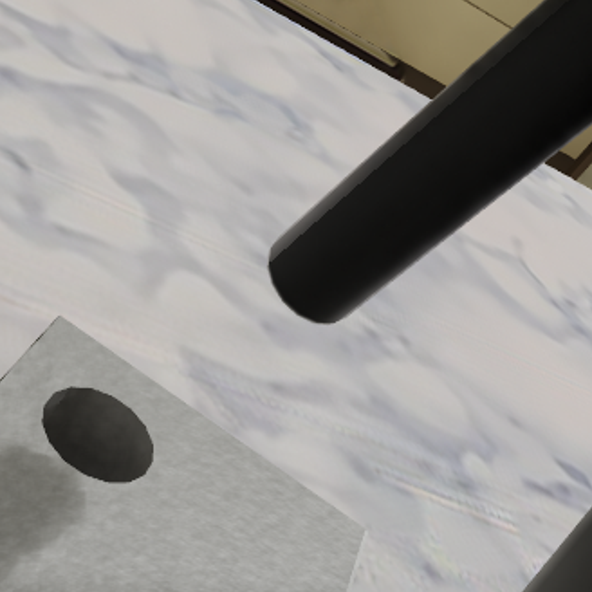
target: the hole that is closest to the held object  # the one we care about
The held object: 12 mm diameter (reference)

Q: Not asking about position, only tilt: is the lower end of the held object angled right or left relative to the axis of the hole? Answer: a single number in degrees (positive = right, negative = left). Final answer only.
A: -9
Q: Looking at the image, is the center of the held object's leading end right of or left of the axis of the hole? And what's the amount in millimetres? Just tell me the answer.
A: Right, 9.1 mm
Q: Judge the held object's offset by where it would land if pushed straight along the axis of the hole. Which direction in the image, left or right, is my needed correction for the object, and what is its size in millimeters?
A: Left, 9.1 mm
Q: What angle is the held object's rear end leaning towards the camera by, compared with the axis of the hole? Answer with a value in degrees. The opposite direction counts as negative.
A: 11
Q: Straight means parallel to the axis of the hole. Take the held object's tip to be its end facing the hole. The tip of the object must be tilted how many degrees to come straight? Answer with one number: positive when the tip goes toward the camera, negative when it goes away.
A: +11°
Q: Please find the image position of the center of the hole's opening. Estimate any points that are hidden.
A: (99, 433)
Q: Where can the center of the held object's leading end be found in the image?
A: (307, 281)
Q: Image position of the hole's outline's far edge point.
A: (124, 403)
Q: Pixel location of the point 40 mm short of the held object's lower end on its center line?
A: (553, 75)
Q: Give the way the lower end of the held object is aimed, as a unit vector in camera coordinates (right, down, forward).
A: [-0.63, 0.52, 0.58]
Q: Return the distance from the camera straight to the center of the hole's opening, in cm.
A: 16.2 cm
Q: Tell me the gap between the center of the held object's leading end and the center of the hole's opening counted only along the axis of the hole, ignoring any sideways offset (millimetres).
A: 35.5 mm
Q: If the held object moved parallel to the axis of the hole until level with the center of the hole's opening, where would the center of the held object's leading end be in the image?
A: (159, 471)
